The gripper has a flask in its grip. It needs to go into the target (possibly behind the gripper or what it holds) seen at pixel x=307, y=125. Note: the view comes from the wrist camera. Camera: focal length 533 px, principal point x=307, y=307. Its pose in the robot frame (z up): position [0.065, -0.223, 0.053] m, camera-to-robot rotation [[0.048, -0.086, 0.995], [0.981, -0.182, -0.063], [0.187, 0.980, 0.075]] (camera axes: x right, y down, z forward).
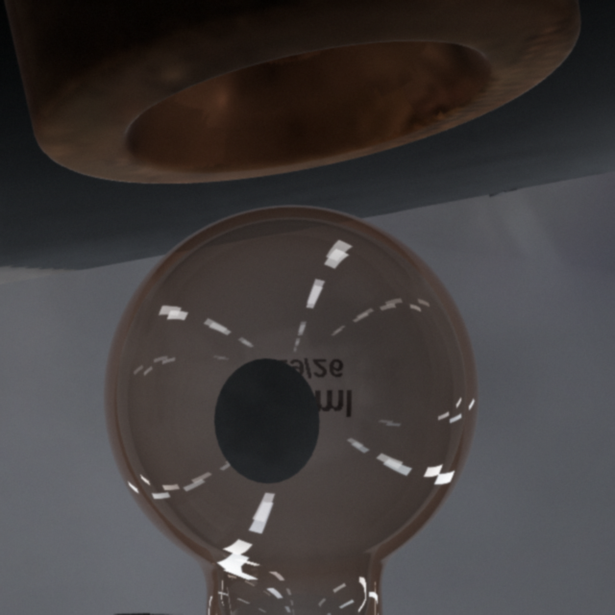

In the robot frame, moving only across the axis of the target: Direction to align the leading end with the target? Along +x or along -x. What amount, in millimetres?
7.4 mm +x

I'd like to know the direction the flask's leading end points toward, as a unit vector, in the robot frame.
[0.22, 0.16, -0.96]

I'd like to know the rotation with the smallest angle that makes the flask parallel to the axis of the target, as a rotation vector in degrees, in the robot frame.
[-9, 13, 0]

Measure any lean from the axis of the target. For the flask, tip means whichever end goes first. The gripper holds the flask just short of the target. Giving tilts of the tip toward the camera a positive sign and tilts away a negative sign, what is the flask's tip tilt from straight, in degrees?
-13°

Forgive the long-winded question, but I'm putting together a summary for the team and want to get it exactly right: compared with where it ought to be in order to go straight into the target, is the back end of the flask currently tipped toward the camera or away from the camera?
Toward

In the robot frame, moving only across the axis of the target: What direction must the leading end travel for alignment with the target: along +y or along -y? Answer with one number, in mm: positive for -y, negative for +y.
-4.7

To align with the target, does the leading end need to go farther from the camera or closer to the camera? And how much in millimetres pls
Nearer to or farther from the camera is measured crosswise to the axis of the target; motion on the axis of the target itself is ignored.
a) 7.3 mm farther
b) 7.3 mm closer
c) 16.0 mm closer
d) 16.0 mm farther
a

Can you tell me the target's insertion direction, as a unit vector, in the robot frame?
[0.00, 0.00, -1.00]
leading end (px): x=291, y=214
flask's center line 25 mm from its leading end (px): x=293, y=383
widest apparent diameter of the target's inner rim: 373 px
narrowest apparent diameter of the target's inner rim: 102 px
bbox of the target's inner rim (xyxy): [125, 44, 491, 170]
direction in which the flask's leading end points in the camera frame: [-0.01, -0.99, 0.14]
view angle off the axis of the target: 76 degrees
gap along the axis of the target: 14.1 mm
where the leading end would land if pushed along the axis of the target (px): x=273, y=118
